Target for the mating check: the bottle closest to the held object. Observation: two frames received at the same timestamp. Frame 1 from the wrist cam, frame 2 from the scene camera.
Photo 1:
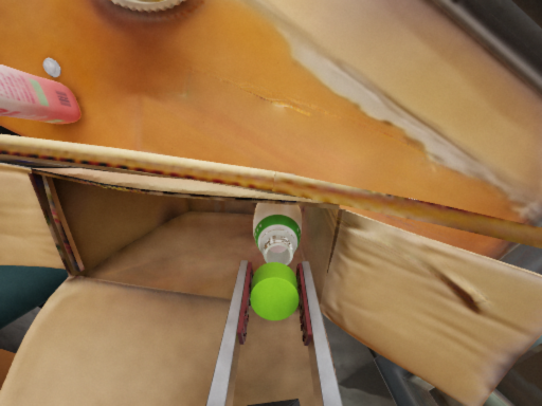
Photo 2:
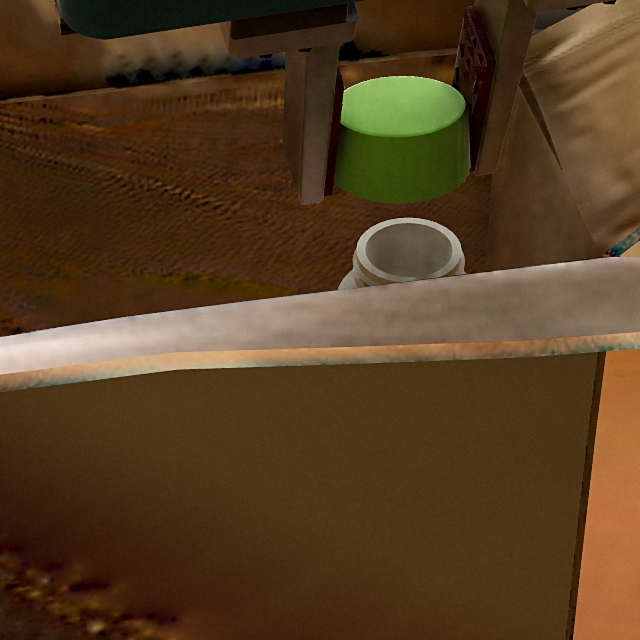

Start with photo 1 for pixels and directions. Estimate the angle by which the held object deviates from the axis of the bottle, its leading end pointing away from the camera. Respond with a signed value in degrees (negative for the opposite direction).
8
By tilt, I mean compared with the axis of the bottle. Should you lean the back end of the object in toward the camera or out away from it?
away
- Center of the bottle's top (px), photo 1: [278, 255]
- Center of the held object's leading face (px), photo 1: [274, 282]
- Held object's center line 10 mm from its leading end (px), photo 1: [274, 292]
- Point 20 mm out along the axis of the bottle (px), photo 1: [279, 272]
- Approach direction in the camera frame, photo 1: [0.02, -0.30, 0.96]
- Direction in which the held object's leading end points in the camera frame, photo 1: [0.02, -0.17, 0.99]
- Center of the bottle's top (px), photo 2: [409, 249]
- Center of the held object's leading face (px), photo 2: [400, 169]
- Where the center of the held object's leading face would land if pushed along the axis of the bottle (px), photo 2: [399, 260]
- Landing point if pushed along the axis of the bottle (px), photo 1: [274, 259]
